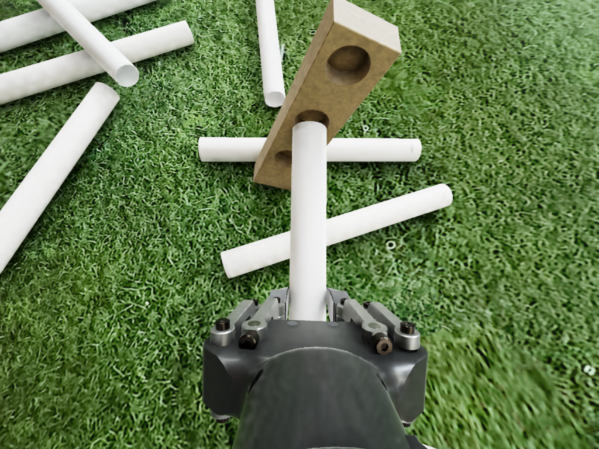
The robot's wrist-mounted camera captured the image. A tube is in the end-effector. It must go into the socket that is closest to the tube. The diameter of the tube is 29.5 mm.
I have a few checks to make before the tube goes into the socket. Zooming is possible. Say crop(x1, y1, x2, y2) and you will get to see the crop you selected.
crop(210, 60, 400, 250)
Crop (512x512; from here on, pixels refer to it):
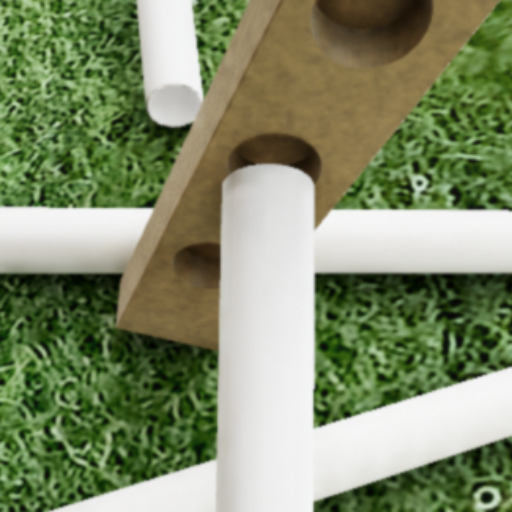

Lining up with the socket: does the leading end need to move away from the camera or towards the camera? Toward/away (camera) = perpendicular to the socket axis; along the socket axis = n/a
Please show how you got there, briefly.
Leading end at (268, 187), socket at (274, 168)
Gap along the axis ≈ 4.3 mm
Pushed straight in, it lands at (268, 176)
Its miss has a component of 7.5 px away from the camera
Scale that way ≈ 2.19 px/mm
Offset = 7.5 / 2.19 = 3.4 mm
Final answer: Towards

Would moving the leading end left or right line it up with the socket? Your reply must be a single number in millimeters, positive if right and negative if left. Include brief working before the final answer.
Leading end at (268, 187), socket at (274, 168)
Gap along the axis ≈ 4.3 mm
Pushed straight in, it lands at (268, 176)
Its miss has a component of 5.7 px left
Scale that way ≈ 3.1 px/mm
Offset = 5.7 / 3.1 = 1.8 mm
Final answer: 1.8

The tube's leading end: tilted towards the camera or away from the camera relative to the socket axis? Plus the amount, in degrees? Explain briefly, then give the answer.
Leading end at (268, 187)
50 mm back along its center line: (266, 337)
If it were straight, that would be at (264, 321)
The difference has a component of 19.6 px away from the camera
At about 1.68 px/mm, that's 19.6 / 1.68 = 11.7 mm
Its rear end leans asin(11.7 / 50) = 14° that way, so its leading end points towards the camera
Final answer: 14 degrees towards
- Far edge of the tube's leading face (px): (267, 207)
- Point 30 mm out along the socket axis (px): (272, 246)
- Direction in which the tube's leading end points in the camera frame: [0.02, -0.99, 0.14]
